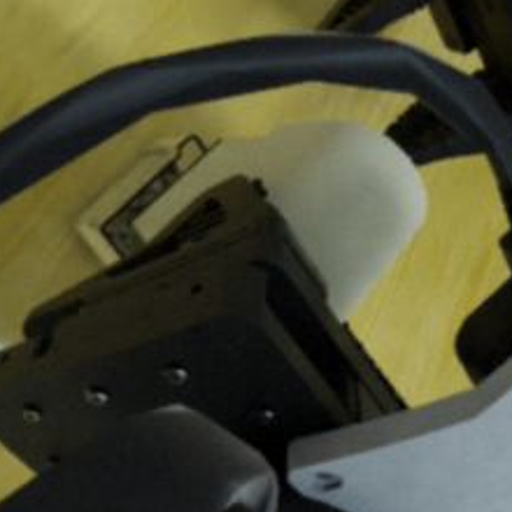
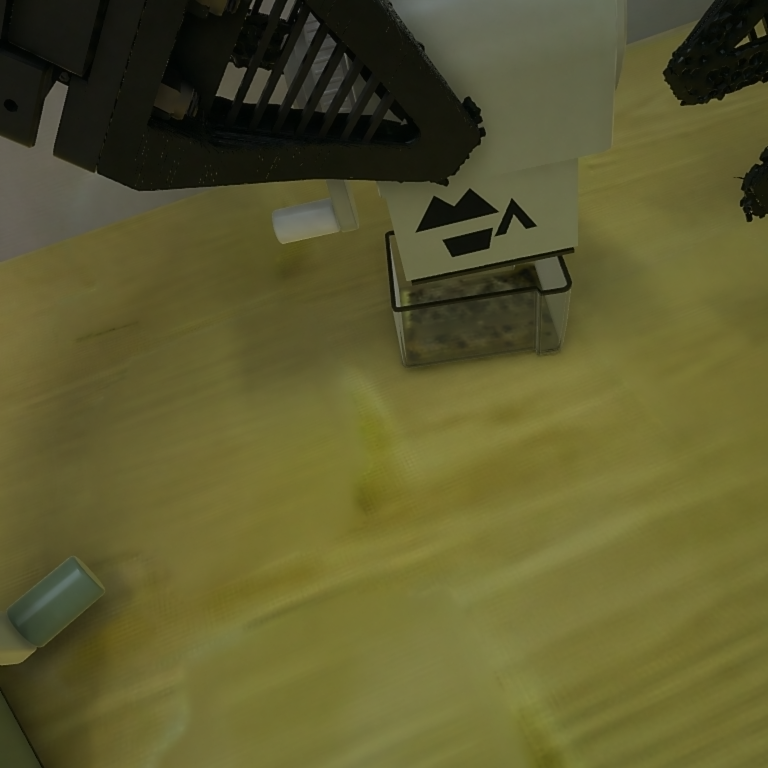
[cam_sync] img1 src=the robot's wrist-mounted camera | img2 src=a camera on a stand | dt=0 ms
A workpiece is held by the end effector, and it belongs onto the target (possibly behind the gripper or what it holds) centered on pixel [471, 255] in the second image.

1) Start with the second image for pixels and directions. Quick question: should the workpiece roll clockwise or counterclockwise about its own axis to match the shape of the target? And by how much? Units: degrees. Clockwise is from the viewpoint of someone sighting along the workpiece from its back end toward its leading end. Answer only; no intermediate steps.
0°
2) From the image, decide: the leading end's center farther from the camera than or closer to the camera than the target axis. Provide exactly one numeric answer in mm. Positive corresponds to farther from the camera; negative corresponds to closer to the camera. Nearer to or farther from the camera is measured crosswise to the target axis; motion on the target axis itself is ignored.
-3.3
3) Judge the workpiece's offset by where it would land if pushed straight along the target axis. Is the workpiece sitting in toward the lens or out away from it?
in
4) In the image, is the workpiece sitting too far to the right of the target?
Yes
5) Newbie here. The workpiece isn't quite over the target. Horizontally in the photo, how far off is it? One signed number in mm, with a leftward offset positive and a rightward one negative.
-3.1 mm
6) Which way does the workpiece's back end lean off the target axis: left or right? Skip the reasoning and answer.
left
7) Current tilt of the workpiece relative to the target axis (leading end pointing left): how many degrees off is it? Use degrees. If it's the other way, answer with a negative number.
-3
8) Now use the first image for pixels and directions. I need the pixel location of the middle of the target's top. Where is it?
(180, 221)
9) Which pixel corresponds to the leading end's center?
(212, 227)
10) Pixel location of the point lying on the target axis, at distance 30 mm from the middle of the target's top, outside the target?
(224, 228)
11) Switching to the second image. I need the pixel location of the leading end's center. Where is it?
(478, 220)
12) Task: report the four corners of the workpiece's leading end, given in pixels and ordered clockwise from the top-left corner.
(396, 194), (541, 162), (578, 252), (407, 286)
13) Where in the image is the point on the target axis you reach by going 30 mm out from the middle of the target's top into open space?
(465, 175)
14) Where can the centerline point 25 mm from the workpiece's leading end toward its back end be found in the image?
(469, 147)
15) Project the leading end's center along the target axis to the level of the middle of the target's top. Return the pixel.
(481, 260)
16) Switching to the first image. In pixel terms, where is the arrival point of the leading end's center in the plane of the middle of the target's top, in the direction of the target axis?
(189, 223)
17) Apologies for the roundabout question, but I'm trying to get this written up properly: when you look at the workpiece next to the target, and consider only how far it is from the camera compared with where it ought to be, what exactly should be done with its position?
Move it closer to the camera
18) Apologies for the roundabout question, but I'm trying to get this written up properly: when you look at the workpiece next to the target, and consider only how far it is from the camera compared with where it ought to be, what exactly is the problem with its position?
It's too far from the camera
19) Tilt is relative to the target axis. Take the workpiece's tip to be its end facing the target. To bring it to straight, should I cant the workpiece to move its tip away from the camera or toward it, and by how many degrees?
Tip toward the camera, 2°
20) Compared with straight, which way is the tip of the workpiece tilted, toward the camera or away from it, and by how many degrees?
Away from the camera, 2°
